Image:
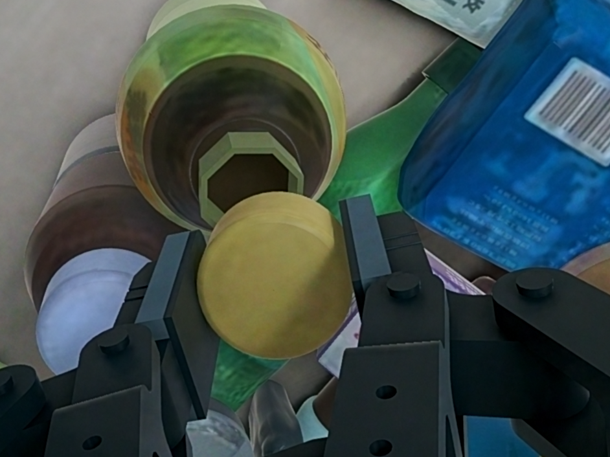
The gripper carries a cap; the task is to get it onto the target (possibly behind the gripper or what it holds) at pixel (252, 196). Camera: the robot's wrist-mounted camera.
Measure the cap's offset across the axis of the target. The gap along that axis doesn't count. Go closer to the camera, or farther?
Closer.
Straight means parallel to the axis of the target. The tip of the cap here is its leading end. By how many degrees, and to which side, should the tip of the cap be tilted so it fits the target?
9° to the left
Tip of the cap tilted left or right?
Right
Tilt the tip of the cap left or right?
Left
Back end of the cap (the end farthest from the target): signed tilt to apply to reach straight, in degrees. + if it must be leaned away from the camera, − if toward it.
9°
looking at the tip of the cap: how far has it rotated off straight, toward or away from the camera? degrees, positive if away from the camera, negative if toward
+9°
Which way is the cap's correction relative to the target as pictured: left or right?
Left
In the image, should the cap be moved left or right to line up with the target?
Left
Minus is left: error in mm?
1.6 mm
